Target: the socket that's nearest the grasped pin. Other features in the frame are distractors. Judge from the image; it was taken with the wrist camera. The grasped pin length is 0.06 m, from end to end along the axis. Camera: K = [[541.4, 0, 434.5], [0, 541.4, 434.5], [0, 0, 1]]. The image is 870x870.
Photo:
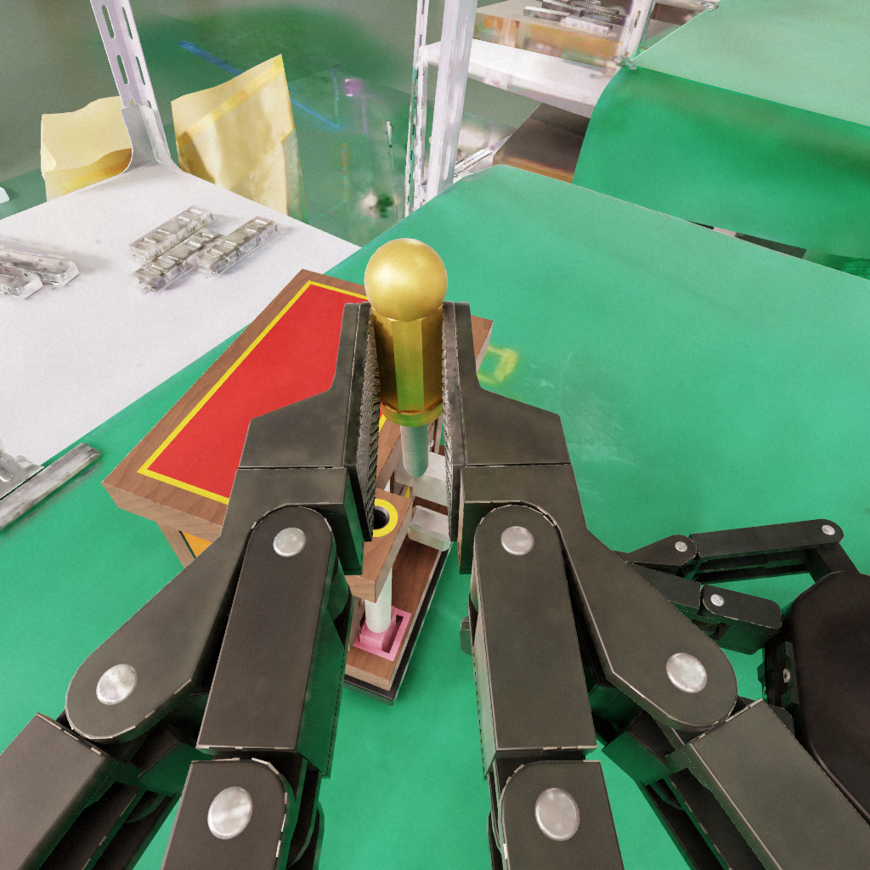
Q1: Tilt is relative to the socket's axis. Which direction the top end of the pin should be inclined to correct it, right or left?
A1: It should be inclined to the right.
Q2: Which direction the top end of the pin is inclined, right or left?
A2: It is inclined to the left.
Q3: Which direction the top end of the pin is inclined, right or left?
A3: It is inclined to the left.
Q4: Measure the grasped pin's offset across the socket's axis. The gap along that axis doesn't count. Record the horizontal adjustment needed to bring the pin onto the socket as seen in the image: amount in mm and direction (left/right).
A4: 10.5 mm left
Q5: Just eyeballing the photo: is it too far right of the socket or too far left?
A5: It's too far right.
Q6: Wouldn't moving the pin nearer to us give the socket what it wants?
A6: No
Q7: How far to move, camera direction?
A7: 6.8 mm away from the camera.
